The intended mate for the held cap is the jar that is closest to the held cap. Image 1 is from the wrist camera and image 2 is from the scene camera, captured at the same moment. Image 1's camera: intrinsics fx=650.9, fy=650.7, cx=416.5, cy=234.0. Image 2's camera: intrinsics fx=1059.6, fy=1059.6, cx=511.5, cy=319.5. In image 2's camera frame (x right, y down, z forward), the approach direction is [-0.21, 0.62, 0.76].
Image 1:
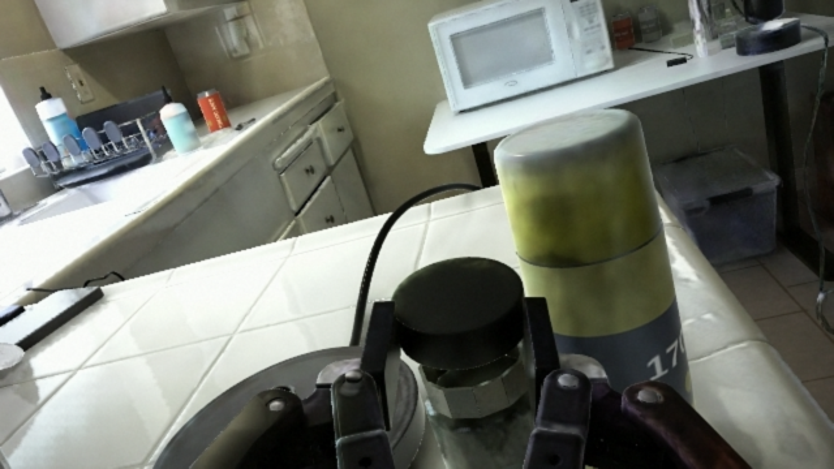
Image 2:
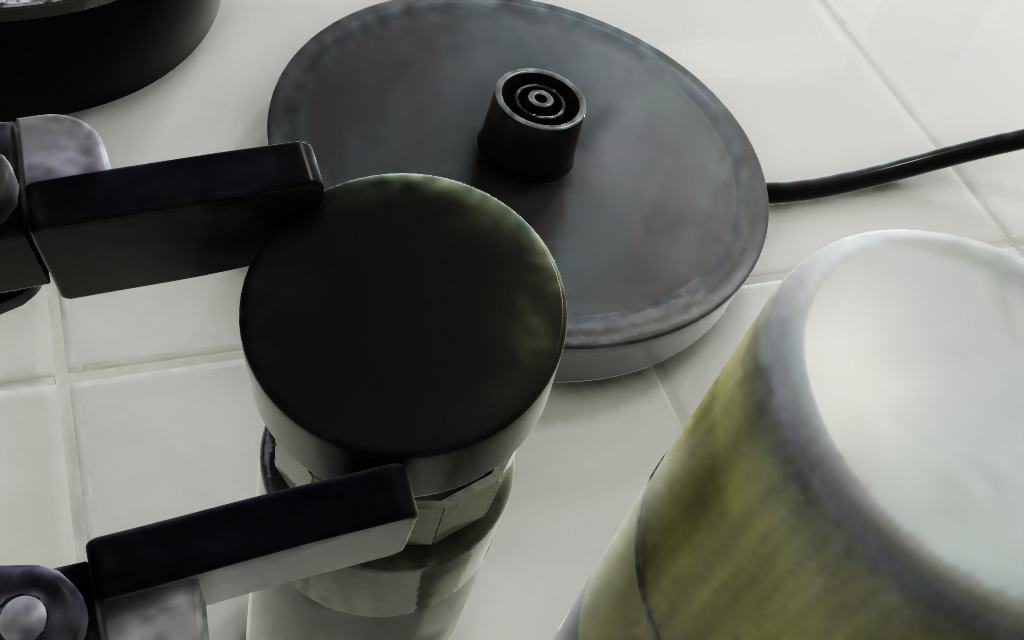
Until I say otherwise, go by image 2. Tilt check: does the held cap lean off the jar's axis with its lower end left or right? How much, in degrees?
4.6° right

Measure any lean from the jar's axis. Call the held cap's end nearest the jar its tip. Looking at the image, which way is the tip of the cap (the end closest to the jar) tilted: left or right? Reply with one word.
right

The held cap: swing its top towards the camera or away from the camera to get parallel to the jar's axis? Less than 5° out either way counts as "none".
away

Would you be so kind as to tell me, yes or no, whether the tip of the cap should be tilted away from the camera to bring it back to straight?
No

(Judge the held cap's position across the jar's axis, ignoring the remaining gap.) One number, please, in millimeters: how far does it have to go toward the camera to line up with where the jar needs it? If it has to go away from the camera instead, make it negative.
-1.1 mm

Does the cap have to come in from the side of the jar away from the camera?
No
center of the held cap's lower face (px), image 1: (462, 326)
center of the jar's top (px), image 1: (472, 356)
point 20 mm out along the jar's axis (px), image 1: (456, 306)
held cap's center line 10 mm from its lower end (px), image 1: (457, 302)
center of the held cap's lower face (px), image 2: (403, 354)
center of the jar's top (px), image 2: (403, 401)
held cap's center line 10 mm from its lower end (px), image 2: (405, 318)
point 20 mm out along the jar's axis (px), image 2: (422, 321)
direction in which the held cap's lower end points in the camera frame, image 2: [-0.11, 0.52, 0.85]
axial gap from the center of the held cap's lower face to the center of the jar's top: 13.0 mm
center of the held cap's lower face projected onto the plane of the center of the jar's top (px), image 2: (392, 404)
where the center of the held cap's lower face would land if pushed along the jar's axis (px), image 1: (472, 359)

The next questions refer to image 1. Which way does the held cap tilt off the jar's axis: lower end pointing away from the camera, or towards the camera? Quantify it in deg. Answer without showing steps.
8.8° away

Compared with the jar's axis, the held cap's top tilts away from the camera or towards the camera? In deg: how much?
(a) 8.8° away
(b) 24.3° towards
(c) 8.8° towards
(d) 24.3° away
c
